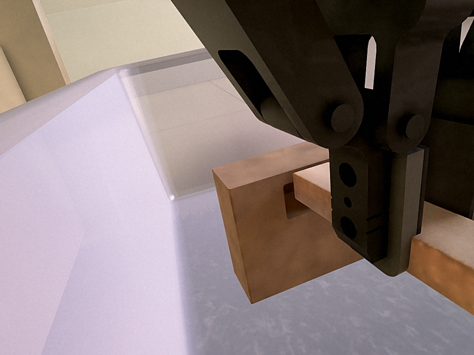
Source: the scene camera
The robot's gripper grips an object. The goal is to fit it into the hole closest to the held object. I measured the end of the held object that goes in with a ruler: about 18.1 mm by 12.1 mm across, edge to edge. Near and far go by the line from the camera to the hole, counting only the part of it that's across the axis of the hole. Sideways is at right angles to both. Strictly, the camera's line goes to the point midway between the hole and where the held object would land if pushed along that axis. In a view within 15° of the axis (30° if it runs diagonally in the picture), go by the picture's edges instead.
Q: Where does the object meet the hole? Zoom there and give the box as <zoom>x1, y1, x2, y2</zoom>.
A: <zoom>240, 110, 410, 280</zoom>
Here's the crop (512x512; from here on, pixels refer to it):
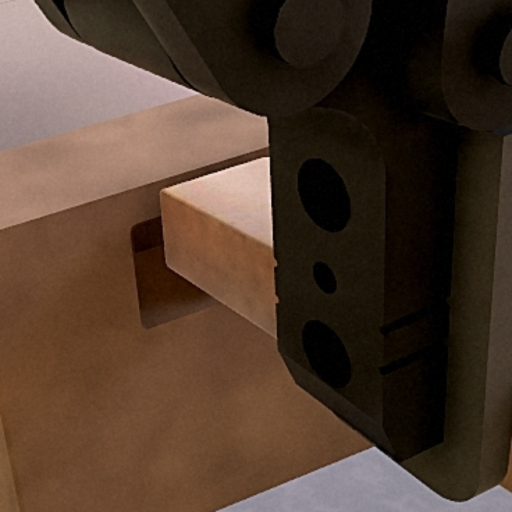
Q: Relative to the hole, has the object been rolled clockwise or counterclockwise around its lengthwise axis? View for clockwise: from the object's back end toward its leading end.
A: clockwise
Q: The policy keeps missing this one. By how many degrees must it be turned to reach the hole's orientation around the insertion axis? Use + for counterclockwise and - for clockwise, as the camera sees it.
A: 2°
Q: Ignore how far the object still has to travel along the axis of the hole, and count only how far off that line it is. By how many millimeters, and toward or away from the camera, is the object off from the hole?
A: 5.3 mm toward the camera.
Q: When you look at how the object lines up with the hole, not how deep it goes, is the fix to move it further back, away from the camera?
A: Yes
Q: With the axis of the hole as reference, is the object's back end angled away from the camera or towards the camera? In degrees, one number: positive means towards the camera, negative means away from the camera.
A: -1
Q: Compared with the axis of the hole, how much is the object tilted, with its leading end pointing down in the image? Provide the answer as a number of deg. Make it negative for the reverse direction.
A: 3
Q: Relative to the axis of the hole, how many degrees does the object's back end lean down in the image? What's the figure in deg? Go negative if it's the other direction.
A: -3
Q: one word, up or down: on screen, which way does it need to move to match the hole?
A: down
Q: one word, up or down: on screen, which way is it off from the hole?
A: up
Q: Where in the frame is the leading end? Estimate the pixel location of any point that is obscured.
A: (215, 210)
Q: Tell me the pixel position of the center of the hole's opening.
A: (207, 255)
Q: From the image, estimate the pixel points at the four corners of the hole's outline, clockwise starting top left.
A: (129, 225), (273, 179), (278, 283), (142, 331)
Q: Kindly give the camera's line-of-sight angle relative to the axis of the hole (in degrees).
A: 40 degrees
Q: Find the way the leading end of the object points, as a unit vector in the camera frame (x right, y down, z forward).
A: [-0.38, -0.31, 0.87]
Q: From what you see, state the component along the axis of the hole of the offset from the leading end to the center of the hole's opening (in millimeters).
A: 2.0 mm
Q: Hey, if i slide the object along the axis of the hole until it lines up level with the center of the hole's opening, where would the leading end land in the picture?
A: (208, 205)
